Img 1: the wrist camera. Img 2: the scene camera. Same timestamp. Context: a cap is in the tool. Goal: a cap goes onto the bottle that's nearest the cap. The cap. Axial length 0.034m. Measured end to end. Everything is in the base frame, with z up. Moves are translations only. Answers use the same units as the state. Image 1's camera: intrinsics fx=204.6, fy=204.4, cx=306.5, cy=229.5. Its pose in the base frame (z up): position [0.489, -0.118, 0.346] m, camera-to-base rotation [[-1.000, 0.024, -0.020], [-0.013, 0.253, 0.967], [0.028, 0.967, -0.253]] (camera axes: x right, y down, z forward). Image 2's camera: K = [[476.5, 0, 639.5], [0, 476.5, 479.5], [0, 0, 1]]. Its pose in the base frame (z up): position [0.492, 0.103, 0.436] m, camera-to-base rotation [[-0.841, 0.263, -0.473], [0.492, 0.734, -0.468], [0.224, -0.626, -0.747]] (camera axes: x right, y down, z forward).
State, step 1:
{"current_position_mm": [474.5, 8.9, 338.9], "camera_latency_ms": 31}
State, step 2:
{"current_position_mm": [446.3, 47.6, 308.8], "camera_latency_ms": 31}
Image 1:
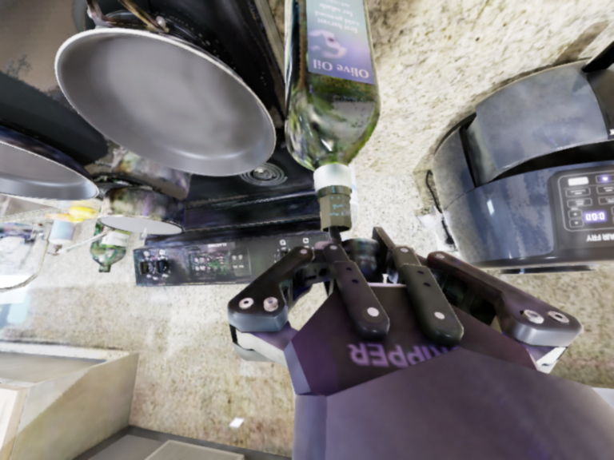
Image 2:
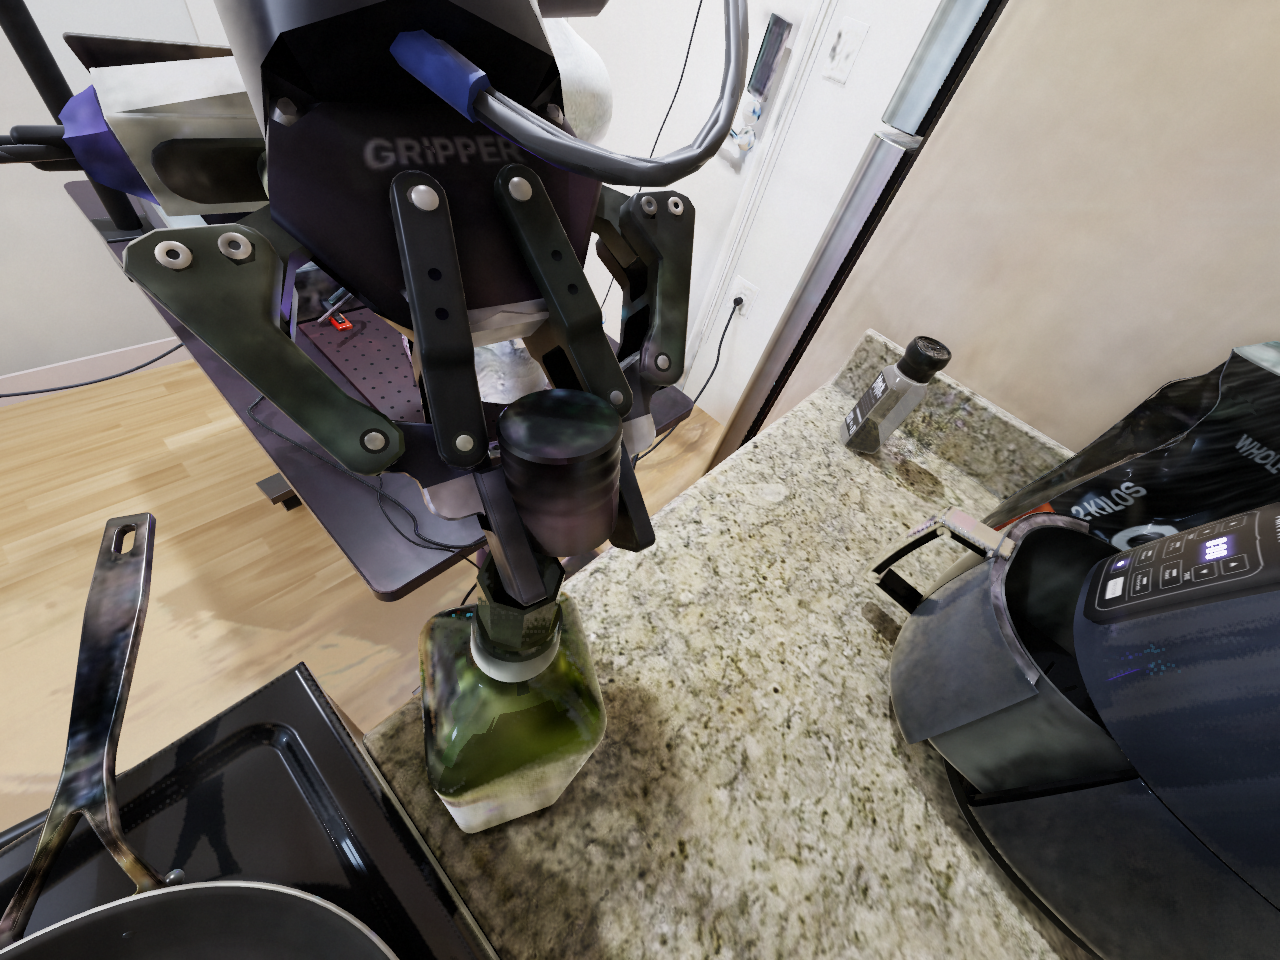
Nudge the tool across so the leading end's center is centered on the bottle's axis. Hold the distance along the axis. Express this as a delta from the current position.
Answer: [14.9, 6.0, 0.0]
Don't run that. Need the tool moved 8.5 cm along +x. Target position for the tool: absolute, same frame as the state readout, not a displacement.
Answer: [531.3, 47.6, 308.8]
